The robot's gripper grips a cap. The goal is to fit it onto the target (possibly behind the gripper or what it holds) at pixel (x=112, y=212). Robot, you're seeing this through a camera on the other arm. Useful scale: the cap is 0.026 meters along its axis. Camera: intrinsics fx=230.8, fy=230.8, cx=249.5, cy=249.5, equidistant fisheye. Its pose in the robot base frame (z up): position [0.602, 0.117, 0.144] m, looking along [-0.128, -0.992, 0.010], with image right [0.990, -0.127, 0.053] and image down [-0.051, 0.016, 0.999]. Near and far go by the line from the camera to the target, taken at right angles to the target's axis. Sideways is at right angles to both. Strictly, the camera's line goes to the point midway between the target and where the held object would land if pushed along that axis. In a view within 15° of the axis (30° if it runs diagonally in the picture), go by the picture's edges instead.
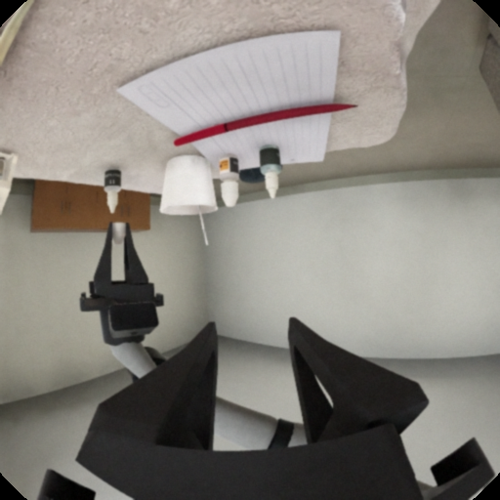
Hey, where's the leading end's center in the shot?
(118, 223)
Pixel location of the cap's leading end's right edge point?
(125, 223)
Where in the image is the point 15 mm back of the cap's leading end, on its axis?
(118, 235)
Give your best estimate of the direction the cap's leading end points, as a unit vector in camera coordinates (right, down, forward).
[-0.05, -1.00, 0.01]
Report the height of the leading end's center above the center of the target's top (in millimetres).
11.9
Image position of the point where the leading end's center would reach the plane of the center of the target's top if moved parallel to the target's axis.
(118, 214)
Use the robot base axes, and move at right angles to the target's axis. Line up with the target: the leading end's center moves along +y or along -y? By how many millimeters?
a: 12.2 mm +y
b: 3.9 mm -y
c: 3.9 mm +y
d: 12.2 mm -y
a
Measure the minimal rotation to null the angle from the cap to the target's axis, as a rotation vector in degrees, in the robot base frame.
[1, 0, 0]
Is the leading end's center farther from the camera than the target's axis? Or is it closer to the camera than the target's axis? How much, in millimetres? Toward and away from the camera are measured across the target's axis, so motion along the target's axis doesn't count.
Hard to tell from this view: somewhere between 15.0 mm closer and 14.0 mm farther. I'd look again from closer, or from another side.
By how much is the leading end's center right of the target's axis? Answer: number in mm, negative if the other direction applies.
7.8
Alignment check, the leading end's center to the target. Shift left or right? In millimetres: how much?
7.8 mm left
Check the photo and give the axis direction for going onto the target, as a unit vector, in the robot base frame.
[0.00, 0.00, -1.00]
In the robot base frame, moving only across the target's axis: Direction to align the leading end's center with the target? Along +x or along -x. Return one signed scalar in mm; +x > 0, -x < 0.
0.1
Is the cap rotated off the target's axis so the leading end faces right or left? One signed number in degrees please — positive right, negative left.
1
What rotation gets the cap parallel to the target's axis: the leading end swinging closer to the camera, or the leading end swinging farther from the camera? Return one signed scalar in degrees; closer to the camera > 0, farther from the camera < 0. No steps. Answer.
1
